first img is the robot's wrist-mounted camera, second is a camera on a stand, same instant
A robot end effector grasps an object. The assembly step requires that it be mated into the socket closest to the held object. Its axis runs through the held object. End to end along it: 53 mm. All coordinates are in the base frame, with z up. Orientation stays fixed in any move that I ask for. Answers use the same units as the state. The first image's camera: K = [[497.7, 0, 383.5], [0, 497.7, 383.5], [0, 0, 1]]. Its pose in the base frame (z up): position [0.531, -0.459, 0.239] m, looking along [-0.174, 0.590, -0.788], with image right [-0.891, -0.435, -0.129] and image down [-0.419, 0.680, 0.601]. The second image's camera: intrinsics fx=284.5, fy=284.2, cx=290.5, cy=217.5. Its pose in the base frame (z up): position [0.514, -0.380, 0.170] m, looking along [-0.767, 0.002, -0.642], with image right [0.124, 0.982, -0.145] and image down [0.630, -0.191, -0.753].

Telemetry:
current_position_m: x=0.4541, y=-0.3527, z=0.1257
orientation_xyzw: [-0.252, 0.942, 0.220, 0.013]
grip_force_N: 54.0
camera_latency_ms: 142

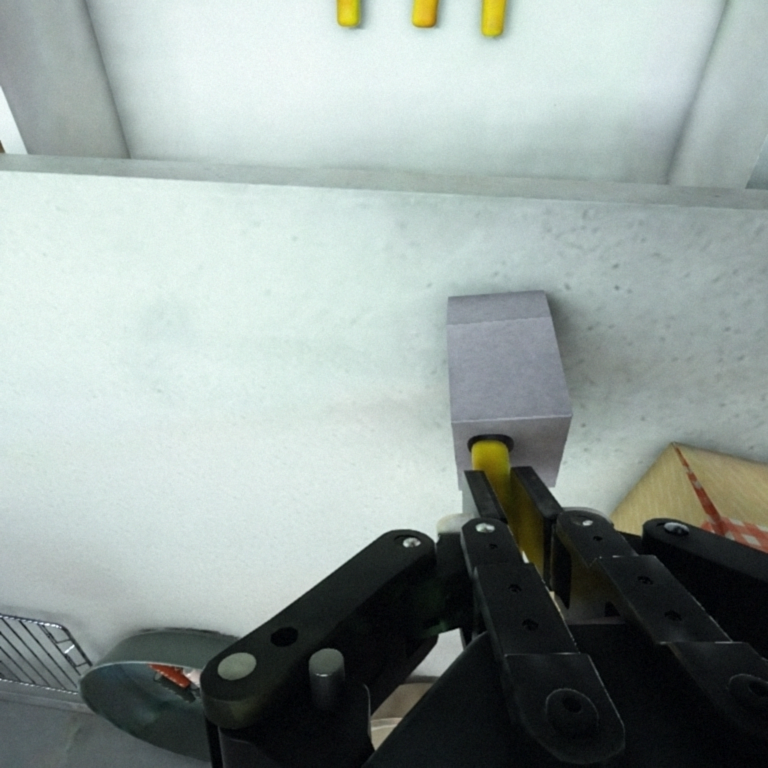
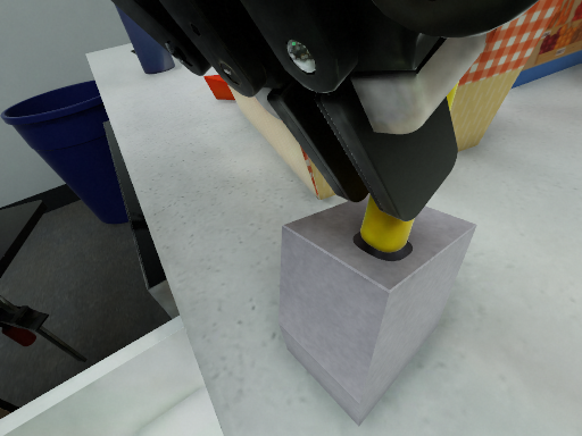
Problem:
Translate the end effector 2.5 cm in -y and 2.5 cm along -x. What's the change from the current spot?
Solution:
x=-0.0250, y=-0.0250, z=0.0000
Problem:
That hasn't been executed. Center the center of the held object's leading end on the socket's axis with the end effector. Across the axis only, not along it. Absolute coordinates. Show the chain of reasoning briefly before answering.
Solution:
Now at x=0.4541, y=-0.3527, z=0.1257
Move by x=-0.0015, y=0.0013, z=-0.0006
x: 0.4541 - 0.0015 = 0.4526
y: -0.3527 + 0.0013 = -0.3514
z: 0.1257 - 0.0006 = 0.1251
So: x=0.4526, y=-0.3514, z=0.1251
